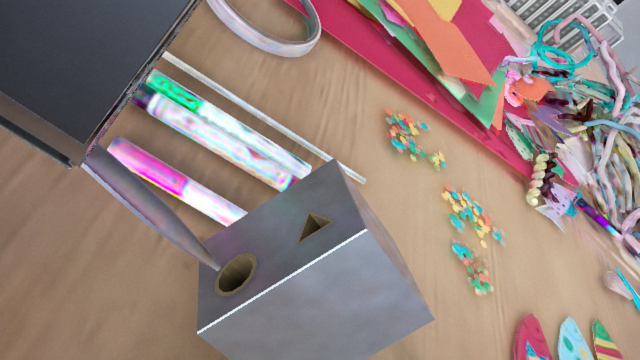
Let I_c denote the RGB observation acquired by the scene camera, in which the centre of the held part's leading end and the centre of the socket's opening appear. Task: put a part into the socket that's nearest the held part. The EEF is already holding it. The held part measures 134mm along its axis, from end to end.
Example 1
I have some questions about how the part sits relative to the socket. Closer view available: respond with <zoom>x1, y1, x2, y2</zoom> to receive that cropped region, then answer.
<zoom>140, 190, 270, 320</zoom>
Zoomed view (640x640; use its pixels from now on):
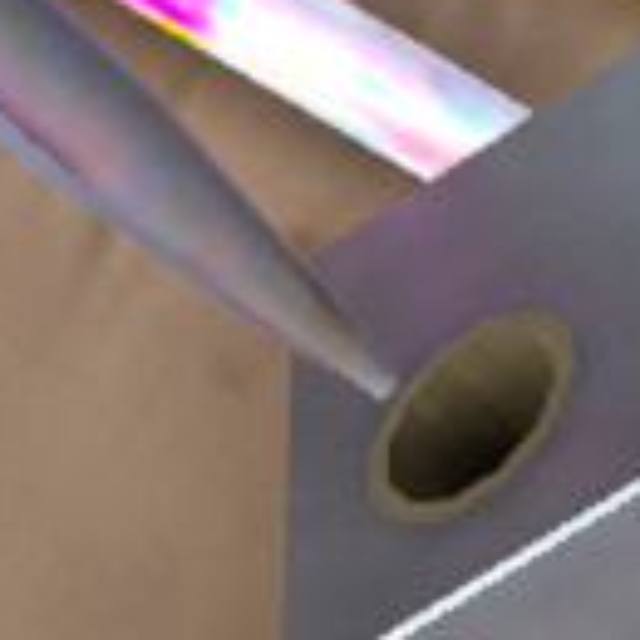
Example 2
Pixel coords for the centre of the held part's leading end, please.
[384, 386]
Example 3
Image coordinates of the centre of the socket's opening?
[470, 413]
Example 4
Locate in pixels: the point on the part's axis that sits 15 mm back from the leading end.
[196, 218]
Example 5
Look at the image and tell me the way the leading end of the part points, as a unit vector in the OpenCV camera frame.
[0.53, 0.67, 0.52]
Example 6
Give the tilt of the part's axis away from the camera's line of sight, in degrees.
59
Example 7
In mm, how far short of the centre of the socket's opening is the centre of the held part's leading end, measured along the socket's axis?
6 mm
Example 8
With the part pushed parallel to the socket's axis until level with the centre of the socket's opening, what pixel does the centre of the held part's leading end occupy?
[455, 451]
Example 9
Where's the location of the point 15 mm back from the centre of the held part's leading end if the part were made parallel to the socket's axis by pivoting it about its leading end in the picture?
[200, 215]
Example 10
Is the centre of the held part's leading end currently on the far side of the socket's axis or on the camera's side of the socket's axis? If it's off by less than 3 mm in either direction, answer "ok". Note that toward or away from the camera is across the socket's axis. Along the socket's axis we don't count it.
ok
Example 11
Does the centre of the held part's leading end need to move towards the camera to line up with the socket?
No
